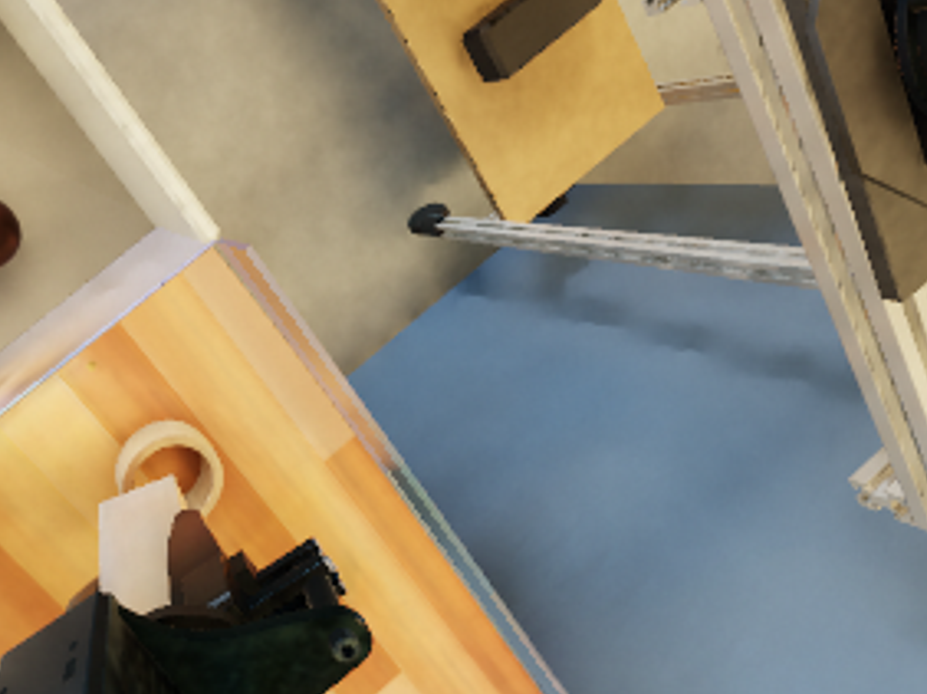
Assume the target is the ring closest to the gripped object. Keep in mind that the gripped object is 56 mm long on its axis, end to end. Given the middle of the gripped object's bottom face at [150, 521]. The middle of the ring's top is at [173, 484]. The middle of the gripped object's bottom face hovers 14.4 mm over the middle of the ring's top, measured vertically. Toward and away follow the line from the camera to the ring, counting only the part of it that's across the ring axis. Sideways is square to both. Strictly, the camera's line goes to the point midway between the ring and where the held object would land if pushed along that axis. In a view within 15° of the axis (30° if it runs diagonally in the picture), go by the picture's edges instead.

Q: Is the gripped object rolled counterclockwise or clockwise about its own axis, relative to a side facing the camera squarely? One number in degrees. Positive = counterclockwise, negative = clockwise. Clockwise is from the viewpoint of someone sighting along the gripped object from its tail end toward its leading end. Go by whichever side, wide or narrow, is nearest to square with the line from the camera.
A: 14
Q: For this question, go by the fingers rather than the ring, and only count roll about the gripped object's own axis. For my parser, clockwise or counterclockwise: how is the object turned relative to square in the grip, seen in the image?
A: clockwise
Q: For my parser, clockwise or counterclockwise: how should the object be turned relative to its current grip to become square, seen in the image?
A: counterclockwise
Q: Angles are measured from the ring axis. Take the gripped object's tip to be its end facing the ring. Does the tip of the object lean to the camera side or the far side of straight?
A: It leans to the camera side, by 4°.
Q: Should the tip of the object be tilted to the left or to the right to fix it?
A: The tip should be tilted to the left.
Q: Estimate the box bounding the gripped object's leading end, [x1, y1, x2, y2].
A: [97, 473, 201, 566]
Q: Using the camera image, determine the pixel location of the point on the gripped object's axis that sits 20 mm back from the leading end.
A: [156, 560]
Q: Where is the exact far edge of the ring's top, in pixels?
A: [192, 527]
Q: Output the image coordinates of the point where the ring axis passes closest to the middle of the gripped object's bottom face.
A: [183, 503]
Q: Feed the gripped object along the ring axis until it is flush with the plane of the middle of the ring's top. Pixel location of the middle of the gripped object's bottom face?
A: [142, 501]
